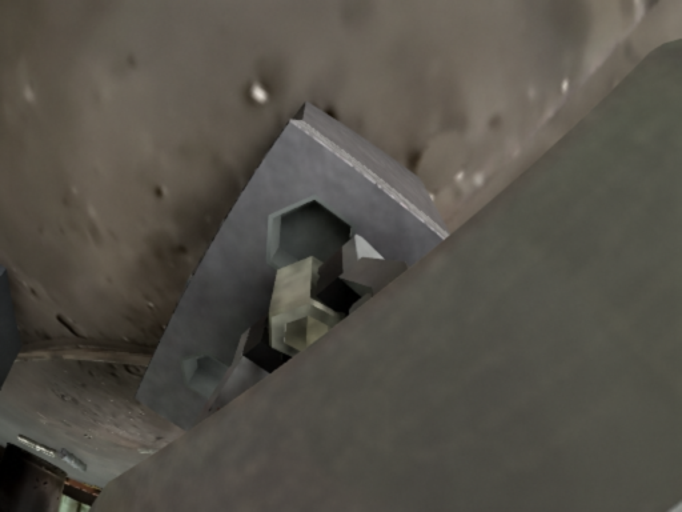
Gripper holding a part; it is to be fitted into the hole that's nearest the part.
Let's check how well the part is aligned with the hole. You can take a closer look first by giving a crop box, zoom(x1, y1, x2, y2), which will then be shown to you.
zoom(170, 180, 440, 450)
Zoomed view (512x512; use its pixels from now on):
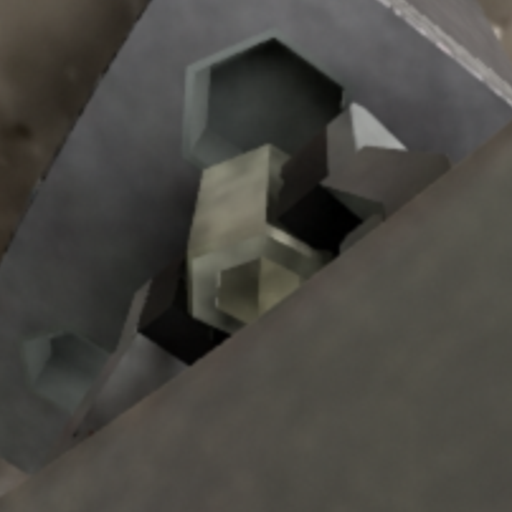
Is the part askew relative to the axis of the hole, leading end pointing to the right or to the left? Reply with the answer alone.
Left
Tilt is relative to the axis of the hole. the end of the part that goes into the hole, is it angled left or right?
left
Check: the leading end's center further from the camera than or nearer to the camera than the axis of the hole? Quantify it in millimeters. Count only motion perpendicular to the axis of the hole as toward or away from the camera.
13 mm further
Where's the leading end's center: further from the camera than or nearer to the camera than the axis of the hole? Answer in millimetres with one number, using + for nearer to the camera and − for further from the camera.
-13
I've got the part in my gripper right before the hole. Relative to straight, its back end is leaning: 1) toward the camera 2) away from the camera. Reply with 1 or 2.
2
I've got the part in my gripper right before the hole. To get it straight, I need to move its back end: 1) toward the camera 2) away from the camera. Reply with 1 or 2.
1
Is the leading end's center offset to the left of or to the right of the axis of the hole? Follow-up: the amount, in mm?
4 mm right
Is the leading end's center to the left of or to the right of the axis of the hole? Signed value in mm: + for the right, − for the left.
4
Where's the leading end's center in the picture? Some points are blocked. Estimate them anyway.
(264, 205)
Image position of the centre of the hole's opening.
(264, 121)
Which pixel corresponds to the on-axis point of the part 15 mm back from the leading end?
(261, 262)
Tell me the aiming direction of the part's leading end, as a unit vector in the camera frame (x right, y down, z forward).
[-0.05, -0.49, 0.87]
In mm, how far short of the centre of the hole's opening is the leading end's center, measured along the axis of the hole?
3 mm
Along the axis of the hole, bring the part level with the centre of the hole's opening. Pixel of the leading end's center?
(266, 197)
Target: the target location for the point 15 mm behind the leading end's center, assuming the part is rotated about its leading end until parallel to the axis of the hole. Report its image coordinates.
(251, 251)
